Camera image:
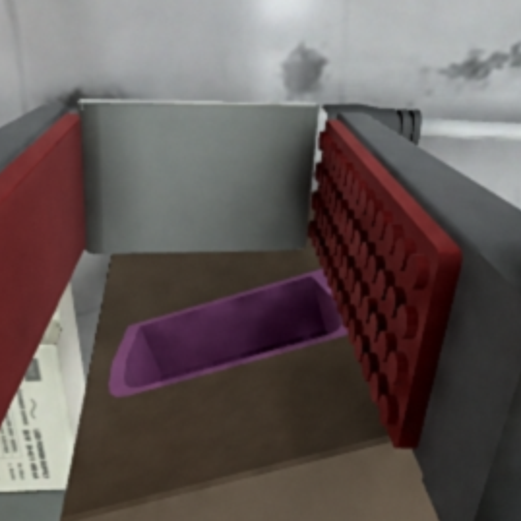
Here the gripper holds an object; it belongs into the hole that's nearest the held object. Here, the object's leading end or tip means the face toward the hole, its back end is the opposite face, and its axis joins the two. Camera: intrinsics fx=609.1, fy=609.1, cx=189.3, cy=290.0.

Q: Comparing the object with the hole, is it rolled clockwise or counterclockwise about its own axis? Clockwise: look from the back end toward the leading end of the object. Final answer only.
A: Counterclockwise
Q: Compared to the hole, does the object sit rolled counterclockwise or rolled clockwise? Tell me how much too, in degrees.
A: 8 degrees counterclockwise
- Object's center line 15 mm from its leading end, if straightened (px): x=166, y=165
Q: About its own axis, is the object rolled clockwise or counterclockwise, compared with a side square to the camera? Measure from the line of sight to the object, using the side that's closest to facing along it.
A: Counterclockwise
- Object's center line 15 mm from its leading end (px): x=195, y=157
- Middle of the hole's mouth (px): x=227, y=329
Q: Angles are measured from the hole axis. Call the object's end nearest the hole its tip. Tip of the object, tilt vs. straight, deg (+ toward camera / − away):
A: 7°
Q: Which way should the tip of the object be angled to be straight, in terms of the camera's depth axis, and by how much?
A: Away from the camera, 7°
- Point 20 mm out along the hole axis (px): x=197, y=246
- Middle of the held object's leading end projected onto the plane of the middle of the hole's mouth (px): x=227, y=331
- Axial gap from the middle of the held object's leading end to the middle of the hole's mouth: 22.0 mm
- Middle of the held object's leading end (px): x=193, y=239
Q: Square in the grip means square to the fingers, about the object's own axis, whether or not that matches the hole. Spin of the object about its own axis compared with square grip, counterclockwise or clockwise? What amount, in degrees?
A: 9 degrees counterclockwise
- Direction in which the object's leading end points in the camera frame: [-0.02, 0.93, 0.36]
